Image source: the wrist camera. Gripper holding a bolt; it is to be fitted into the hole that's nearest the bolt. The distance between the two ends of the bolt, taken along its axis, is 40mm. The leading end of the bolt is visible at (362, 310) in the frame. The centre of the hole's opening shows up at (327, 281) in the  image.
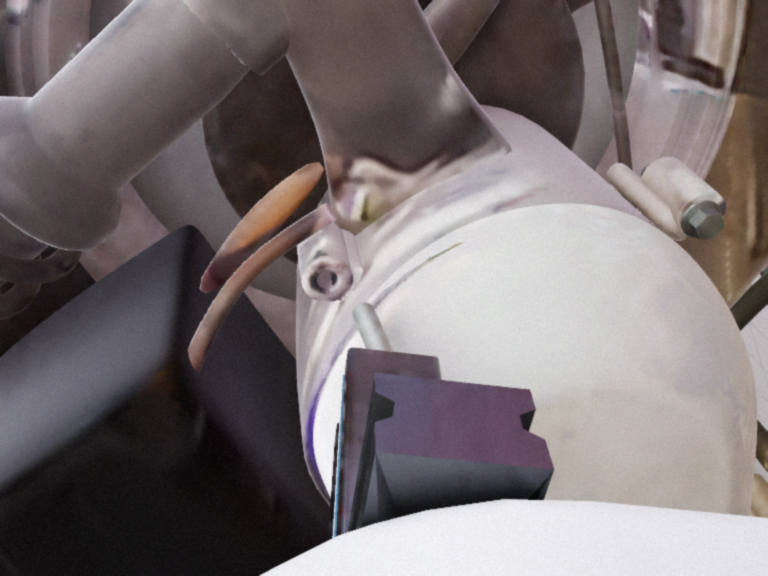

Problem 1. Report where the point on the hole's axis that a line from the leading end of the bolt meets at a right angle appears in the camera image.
(334, 326)

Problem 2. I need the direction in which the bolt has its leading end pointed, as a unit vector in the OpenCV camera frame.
[-0.27, -0.53, 0.81]

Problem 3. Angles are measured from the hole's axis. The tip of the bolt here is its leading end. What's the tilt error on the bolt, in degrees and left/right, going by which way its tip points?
6.8° left

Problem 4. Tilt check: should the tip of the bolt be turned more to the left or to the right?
right

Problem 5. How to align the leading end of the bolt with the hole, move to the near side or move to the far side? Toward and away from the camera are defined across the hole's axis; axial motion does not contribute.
Far side

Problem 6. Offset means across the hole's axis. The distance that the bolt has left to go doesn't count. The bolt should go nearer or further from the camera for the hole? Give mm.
Further, 3 mm.

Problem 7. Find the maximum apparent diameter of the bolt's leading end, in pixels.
23

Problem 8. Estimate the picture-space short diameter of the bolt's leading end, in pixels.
18

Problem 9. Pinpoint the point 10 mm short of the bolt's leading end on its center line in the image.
(372, 332)

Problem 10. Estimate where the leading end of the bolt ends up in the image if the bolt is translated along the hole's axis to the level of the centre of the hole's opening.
(352, 266)

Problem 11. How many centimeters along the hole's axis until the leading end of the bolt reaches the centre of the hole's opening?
2.2 cm
